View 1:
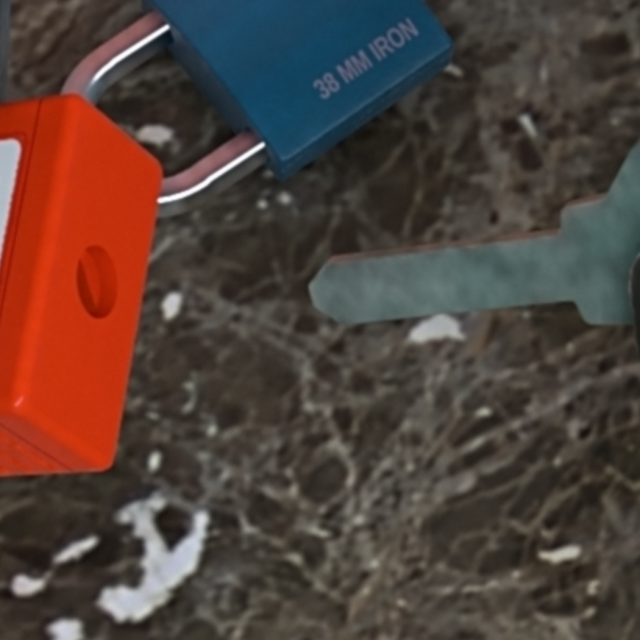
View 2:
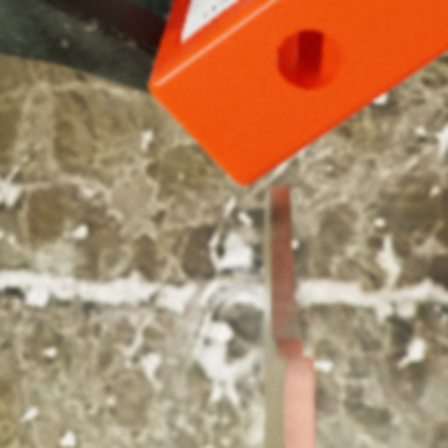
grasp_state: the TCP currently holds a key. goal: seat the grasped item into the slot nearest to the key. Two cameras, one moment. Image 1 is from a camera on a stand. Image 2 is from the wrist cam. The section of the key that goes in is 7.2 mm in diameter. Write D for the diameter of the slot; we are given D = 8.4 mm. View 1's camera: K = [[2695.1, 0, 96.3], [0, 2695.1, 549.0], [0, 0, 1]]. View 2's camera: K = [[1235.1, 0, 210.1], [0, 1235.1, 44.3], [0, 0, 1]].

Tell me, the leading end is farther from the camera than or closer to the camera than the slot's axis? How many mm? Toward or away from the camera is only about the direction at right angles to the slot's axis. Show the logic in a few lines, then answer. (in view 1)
View 1: leading end at [313, 293], slot at [97, 281]
View 2: leading end at [276, 200], slot at [309, 59]
Let g be the gap along the axis, d the offset away from view 1's camera, and s the offset downward in view 1
s ≈ 3.4 mm
In view 1 it looks 22.9 mm out along the axis: 0.83 g + 0.55 d = 22.9
In view 2 it looks -2.9 mm across the axis (right is positive): 0.93 d - 0.38 s = -2.9
Solving: g = 28.7 mm, d = -1.7 mm
=> closer, 1.7 mm
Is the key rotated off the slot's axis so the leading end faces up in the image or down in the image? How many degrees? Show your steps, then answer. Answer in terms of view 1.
Leading end at [313, 293]
30 mm back along its center line: [580, 262]
If it were straight, that would be at [574, 269]
The difference has a component of 6.9 px up in the image
At about 9.96 px/mm, that's 6.9 / 9.96 = 0.7 mm
Its back end leans asin(0.7 / 30) = 1° that way, so its leading end points down in the image
=> down, 1°
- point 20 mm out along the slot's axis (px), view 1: [249, 267]
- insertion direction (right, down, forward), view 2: [0.09, -0.43, 0.90]
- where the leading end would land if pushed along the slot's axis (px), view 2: [286, 76]
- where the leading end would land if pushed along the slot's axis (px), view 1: [91, 313]
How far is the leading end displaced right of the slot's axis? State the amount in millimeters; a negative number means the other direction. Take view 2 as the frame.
-2.8
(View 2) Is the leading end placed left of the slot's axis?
yes
